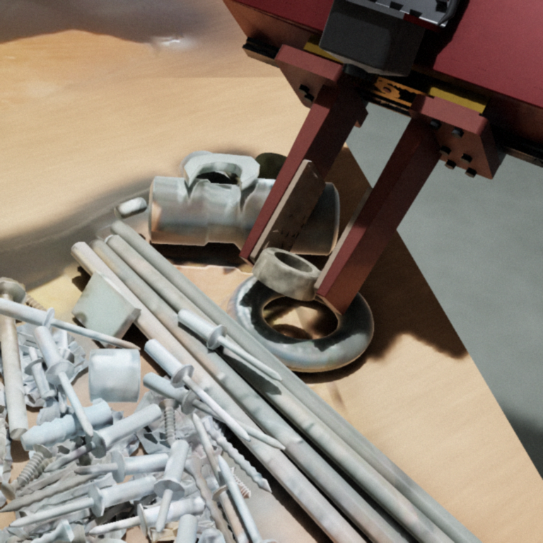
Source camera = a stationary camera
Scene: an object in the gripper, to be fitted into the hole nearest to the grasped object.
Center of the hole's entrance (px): (302, 306)
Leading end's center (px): (283, 283)
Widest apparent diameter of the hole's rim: 96 px
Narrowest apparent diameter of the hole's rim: 61 px
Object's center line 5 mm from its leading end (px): (289, 270)
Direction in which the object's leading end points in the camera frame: [-0.41, 0.87, 0.27]
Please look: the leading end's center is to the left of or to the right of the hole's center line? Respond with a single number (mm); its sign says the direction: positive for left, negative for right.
7.7
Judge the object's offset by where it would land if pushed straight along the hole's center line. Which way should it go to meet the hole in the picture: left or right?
Right
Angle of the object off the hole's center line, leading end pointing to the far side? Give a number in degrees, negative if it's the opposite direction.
-22
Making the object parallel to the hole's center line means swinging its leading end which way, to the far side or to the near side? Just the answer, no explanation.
Far side
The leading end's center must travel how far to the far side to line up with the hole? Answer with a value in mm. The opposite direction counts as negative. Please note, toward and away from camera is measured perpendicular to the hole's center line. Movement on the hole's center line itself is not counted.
6.0
